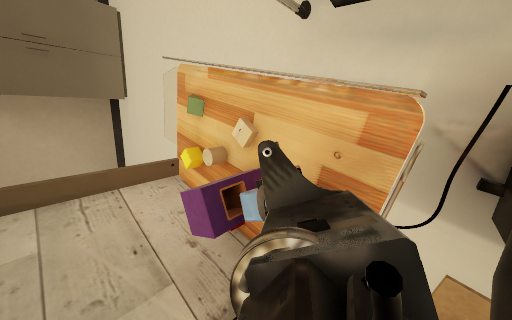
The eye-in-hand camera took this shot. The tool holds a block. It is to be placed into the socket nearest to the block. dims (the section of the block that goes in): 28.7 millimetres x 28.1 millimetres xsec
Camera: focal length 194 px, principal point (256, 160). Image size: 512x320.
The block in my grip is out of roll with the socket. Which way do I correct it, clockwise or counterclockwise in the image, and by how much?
Counterclockwise, by 6°.
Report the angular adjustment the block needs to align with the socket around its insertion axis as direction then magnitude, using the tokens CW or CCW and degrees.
CCW 6
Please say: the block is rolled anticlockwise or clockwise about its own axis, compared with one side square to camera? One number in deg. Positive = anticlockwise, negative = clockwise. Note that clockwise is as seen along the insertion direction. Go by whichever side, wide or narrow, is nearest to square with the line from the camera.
12
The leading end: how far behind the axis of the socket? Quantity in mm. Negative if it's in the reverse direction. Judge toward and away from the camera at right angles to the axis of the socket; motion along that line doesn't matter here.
4.8
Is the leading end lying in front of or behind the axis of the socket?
Behind
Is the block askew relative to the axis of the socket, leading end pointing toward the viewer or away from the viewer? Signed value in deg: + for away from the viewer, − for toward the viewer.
-3
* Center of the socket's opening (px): (236, 199)
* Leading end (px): (250, 204)
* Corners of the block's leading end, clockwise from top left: (238, 193), (257, 187), (262, 213), (244, 222)
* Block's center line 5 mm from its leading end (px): (254, 203)
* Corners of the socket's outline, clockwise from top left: (221, 190), (242, 182), (249, 207), (229, 218)
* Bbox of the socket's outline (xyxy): [221, 182, 249, 218]
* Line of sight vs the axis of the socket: 37 deg
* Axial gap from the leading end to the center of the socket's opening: 17.7 mm
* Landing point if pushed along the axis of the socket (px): (240, 204)
